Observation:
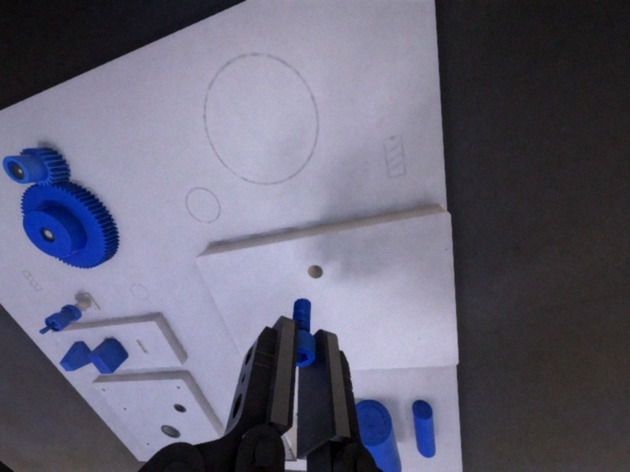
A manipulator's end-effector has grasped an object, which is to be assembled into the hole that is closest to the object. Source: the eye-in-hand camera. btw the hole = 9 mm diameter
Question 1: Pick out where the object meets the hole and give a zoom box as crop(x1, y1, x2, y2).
crop(220, 240, 370, 390)
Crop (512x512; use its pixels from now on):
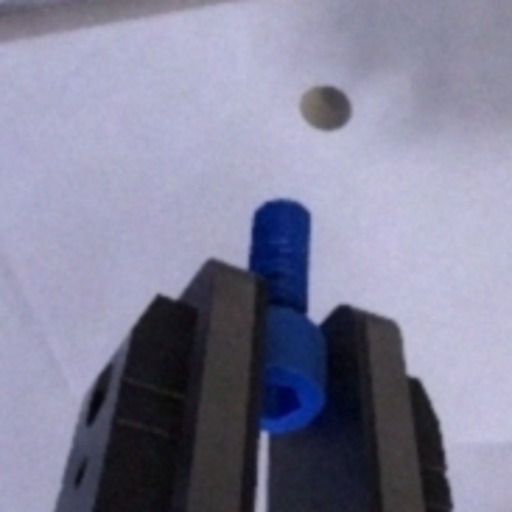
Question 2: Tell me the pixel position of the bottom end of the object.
(282, 216)
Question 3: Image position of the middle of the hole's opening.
(325, 108)
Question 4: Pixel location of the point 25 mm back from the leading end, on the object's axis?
(269, 375)
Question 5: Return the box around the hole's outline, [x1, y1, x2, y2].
[300, 86, 351, 130]
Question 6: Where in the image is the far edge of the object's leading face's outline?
(276, 236)
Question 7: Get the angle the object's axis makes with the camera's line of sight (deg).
47°
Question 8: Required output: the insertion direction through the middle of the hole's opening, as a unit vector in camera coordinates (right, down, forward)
[0.15, -0.40, 0.91]
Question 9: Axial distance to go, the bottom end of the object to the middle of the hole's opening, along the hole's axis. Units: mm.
27.2 mm
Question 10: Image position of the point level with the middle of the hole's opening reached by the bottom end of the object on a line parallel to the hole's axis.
(312, 115)
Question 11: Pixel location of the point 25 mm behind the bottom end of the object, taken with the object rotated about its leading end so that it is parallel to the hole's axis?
(240, 355)
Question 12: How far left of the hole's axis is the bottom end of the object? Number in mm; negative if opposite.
1.8
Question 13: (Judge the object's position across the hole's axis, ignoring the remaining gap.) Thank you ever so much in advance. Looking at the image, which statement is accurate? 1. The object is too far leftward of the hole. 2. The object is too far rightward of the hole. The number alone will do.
1
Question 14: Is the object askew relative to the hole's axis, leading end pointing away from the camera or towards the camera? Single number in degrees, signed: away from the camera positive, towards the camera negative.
-6
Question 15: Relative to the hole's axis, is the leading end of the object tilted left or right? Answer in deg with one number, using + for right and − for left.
-9
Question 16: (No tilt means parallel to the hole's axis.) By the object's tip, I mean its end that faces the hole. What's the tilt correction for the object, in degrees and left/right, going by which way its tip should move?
9° right
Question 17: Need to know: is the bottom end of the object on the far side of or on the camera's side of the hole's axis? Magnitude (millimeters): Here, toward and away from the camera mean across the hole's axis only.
Far side, 2.1 mm
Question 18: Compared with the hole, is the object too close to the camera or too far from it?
Too far
